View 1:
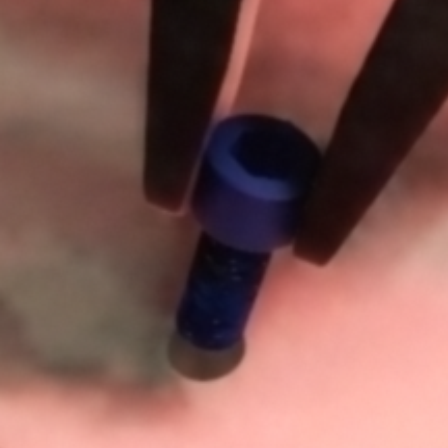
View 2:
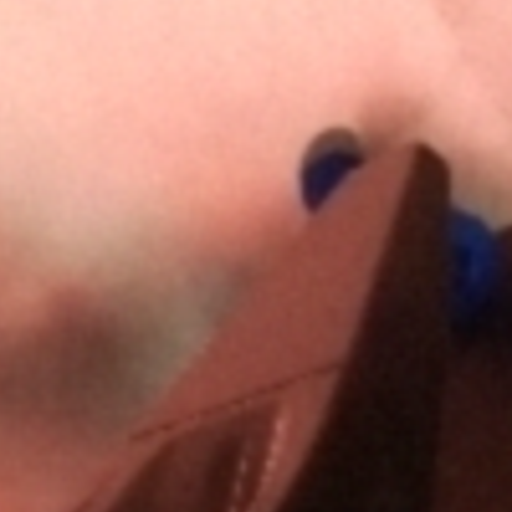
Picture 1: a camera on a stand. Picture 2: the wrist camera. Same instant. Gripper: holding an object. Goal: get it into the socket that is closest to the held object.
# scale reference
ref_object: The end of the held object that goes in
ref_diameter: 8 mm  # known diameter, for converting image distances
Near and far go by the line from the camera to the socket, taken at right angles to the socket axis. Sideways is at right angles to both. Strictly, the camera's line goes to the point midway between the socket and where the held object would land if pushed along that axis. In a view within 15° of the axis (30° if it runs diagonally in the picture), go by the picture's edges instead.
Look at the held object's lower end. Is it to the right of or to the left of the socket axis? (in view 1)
right

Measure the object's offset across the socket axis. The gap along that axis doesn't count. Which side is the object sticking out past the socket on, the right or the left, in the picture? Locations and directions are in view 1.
right
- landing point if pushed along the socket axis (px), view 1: [210, 334]

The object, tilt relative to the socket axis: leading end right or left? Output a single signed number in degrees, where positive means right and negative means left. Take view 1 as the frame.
-17.6

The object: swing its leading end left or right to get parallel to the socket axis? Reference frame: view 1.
right
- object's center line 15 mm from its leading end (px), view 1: [237, 240]
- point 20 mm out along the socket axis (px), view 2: [454, 221]
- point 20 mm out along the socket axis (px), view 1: [187, 241]

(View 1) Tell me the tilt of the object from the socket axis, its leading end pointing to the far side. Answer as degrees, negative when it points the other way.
-1.6
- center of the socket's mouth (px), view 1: [206, 347]
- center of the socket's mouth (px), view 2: [331, 164]
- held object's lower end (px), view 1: [208, 326]

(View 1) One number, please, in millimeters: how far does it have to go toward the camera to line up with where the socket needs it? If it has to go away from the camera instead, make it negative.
+2 mm
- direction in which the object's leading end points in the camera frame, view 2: [-0.40, -0.19, 0.90]
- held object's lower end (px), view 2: [333, 183]
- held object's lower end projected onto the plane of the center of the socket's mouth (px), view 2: [323, 179]
